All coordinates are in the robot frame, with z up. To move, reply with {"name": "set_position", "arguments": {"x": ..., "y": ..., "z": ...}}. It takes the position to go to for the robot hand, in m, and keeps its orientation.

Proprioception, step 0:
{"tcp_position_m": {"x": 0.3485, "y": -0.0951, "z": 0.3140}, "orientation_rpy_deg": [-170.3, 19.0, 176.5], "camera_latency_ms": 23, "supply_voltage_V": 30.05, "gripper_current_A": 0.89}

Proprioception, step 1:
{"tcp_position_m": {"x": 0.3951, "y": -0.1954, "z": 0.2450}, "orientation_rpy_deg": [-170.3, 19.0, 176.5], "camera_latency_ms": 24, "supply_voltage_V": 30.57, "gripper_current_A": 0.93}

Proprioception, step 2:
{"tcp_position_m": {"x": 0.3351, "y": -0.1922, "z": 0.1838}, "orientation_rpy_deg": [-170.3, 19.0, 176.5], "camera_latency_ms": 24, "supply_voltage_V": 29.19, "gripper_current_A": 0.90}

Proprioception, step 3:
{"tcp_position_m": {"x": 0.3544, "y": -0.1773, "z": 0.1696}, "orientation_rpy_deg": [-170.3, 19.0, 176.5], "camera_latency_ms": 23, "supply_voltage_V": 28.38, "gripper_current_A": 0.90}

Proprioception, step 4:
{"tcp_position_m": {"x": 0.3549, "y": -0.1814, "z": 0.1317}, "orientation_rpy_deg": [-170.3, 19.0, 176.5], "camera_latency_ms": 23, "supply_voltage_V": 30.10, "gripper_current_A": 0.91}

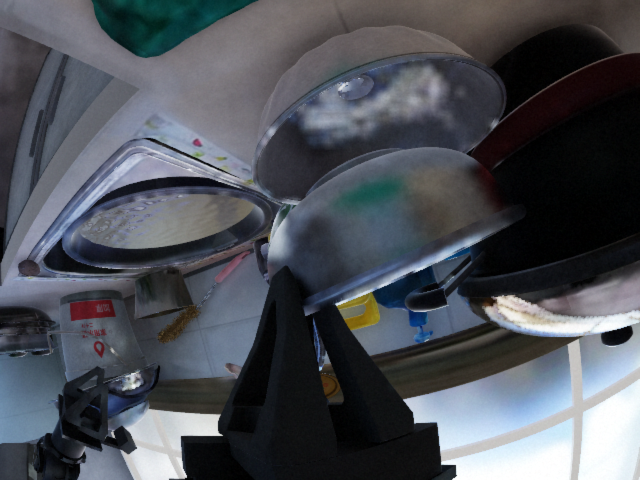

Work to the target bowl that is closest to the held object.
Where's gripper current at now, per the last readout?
0.91 A
